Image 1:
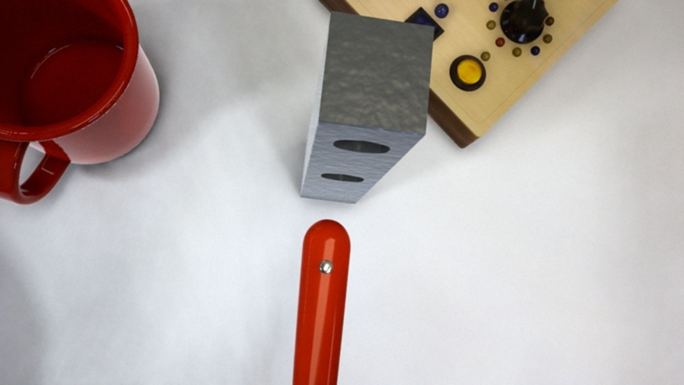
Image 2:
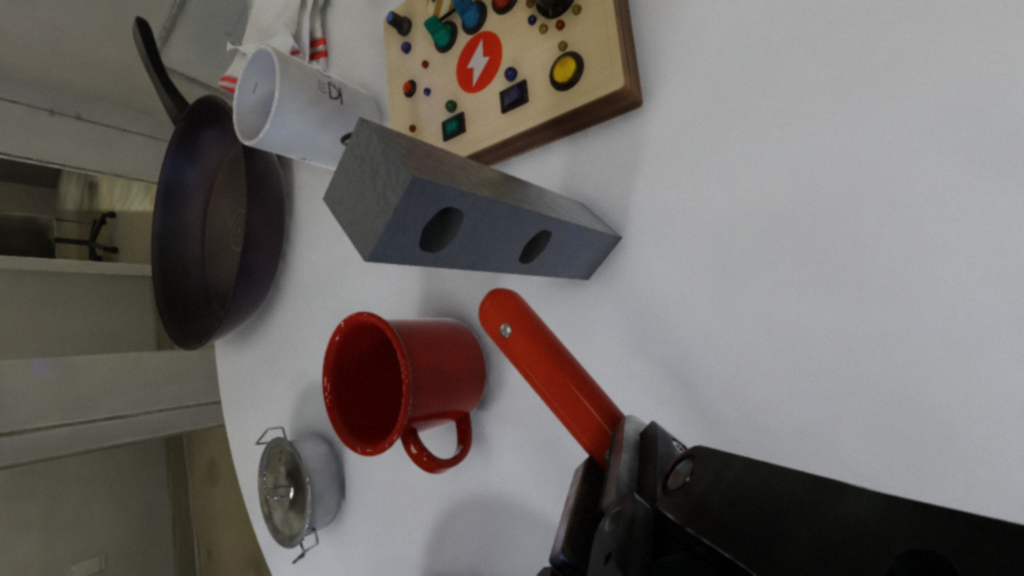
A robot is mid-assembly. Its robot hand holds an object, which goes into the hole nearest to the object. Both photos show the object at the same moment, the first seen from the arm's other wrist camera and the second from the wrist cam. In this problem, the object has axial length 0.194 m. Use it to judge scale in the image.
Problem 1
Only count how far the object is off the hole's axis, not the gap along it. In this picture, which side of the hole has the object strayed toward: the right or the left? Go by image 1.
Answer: It has strayed toward the left.

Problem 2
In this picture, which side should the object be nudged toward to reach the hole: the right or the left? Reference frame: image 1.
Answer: It should be nudged toward the right.

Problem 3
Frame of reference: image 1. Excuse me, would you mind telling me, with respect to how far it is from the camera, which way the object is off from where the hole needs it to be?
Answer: Too far from the camera
